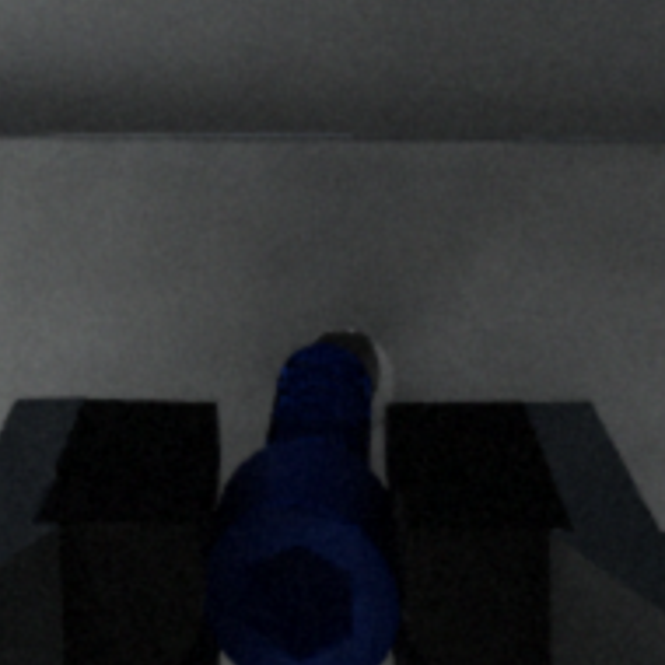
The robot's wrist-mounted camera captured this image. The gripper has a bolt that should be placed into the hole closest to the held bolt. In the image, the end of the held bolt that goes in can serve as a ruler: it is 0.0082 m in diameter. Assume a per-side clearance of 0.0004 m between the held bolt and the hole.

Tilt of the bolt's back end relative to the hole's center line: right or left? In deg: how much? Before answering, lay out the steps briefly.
Leading end at (325, 386)
20 mm back along its center line: (308, 525)
If it were straight, that would be at (337, 412)
The difference has a component of 31.4 px left
At about 14.16 px/mm, that's 31.4 / 14.16 = 2.2 mm
Its back end leans asin(2.2 / 20) = 6° that way, so its leading end points right
Answer: left, 6°
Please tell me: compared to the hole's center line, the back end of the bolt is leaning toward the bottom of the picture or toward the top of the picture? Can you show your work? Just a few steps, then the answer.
Leading end at (325, 386)
20 mm back along its center line: (308, 525)
If it were straight, that would be at (337, 412)
The difference has a component of 116.9 px toward the bottom of the picture
At about 15.86 px/mm, that's 116.9 / 15.86 = 7.4 mm
Its back end leans asin(7.4 / 20) = 22° that way, so its leading end points toward the top of the picture
Answer: down
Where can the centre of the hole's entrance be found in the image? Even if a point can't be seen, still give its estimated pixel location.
(345, 382)
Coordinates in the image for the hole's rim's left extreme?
(296, 382)
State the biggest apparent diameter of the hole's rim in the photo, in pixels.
106 px
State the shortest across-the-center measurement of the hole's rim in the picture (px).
96 px
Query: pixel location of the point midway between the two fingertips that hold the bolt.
(302, 483)
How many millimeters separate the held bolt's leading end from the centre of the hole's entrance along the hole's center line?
Can't tell exactly from nearly end-on: probably 0 to 9 mm. A side view would settle it.
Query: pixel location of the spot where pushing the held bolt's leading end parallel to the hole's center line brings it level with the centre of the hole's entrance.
(321, 379)
